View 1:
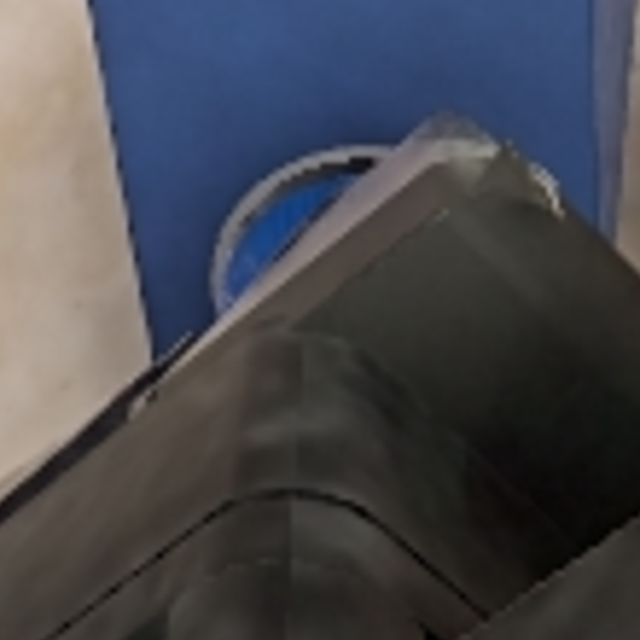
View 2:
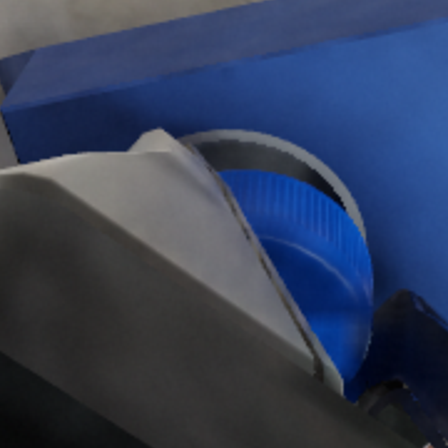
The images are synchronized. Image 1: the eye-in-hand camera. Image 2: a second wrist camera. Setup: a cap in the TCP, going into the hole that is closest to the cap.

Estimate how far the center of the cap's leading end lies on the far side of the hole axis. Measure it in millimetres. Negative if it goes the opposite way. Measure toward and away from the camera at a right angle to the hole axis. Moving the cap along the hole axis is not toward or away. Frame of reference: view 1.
-2.3
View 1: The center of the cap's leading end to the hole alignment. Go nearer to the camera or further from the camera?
Further
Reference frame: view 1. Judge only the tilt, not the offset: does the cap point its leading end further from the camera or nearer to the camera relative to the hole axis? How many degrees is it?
Further, 1°
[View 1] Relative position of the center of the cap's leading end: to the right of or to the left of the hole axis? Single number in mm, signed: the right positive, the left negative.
0.0
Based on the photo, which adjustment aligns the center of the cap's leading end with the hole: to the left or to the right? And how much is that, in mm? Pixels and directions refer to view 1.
0.0 mm
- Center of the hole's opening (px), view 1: (368, 286)
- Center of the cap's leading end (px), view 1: (368, 305)
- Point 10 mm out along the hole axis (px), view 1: (367, 341)
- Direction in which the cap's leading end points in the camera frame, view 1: [0.01, -0.41, 0.91]
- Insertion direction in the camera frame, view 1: [0.04, -0.42, 0.91]
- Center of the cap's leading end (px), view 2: (247, 277)
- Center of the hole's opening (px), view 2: (234, 249)
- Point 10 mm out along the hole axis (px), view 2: (226, 292)
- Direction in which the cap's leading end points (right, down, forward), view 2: [0.05, -0.46, 0.89]
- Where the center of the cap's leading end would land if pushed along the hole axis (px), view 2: (251, 248)
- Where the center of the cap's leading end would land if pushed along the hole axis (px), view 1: (369, 268)
